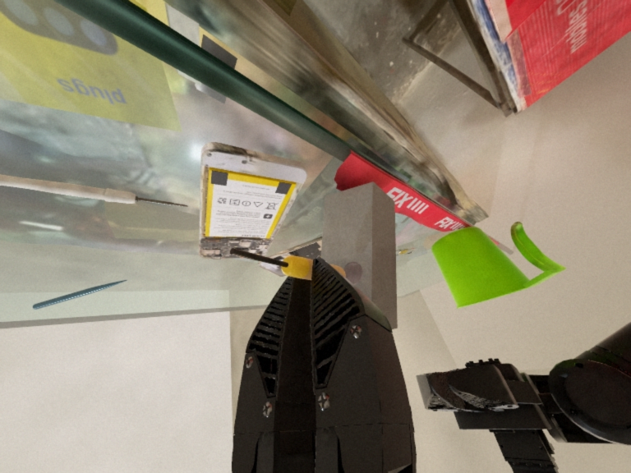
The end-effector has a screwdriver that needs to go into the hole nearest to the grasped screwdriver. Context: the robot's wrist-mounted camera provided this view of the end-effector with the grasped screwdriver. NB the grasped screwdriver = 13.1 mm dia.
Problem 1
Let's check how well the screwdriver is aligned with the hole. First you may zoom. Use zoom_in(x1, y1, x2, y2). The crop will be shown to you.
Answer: zoom_in(300, 240, 400, 340)
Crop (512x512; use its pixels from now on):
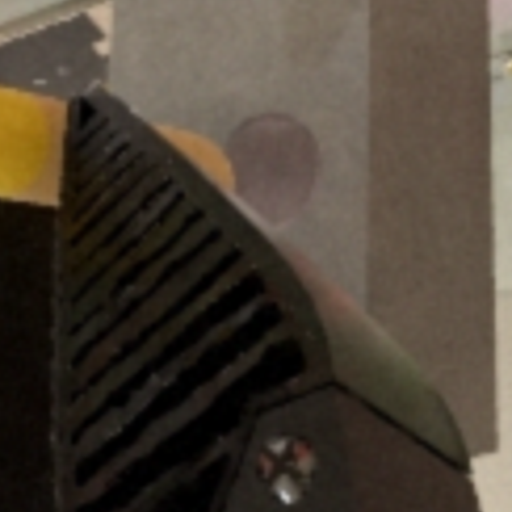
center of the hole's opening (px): (268, 171)
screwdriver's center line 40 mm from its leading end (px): (53, 152)
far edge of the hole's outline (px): (224, 163)
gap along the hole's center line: 12.2 mm
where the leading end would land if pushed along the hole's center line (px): (247, 188)
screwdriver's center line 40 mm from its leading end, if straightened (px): (20, 150)

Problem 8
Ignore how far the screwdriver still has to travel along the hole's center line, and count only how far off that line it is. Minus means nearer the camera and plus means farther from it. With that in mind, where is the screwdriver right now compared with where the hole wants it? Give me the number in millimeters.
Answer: +3.5 mm

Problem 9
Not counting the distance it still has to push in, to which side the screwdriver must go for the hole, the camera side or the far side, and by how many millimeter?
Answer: To the camera side, 3.5 mm.

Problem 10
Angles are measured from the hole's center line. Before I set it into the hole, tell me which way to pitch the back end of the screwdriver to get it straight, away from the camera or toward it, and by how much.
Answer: Away from the camera by 8°

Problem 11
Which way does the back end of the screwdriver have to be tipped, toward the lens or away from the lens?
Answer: Away from the lens
